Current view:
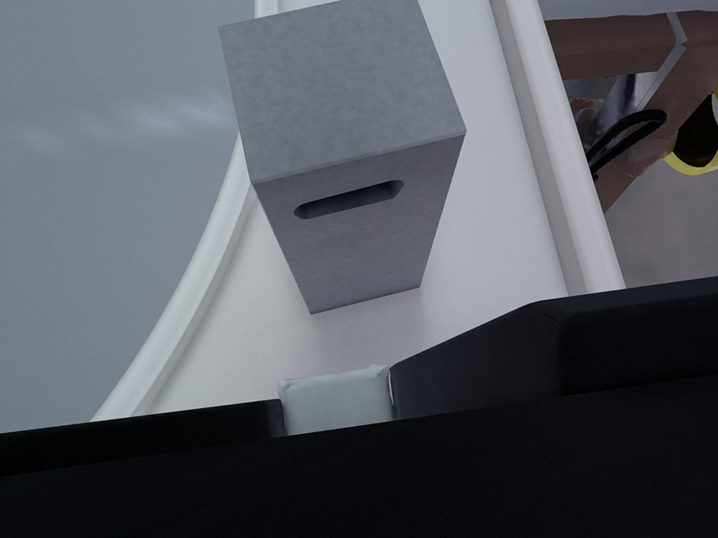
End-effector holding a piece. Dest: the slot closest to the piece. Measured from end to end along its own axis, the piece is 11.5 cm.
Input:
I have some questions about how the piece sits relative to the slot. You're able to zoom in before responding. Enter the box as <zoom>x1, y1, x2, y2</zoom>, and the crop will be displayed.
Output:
<zoom>70, 70, 460, 460</zoom>
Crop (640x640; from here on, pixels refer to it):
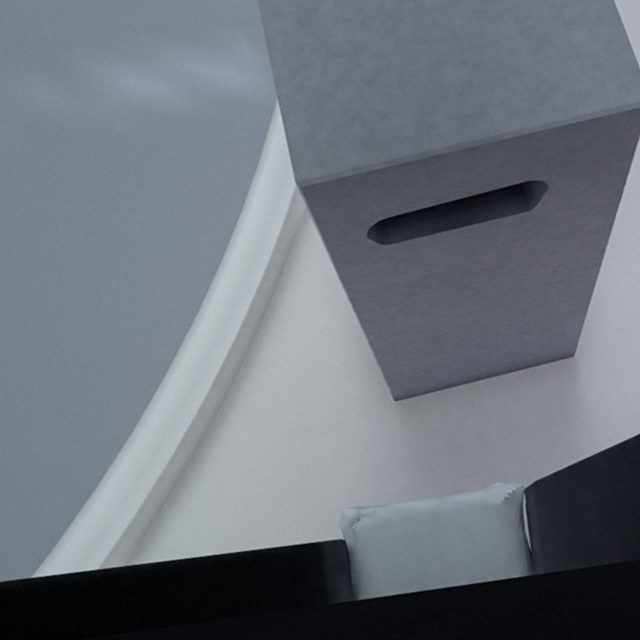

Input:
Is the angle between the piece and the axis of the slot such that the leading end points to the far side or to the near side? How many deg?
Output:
Near side, 6°

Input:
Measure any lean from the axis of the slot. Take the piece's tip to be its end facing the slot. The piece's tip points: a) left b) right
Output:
b

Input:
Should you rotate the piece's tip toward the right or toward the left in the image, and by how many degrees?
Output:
Toward the left, 7°

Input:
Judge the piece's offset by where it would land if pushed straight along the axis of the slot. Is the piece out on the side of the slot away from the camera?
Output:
Yes
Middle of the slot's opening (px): (457, 213)
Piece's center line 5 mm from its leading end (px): (435, 534)
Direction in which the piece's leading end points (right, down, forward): [-0.14, -0.96, 0.23]
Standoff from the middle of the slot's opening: 34 mm
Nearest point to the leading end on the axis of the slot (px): (526, 462)
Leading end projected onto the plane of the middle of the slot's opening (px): (371, 243)
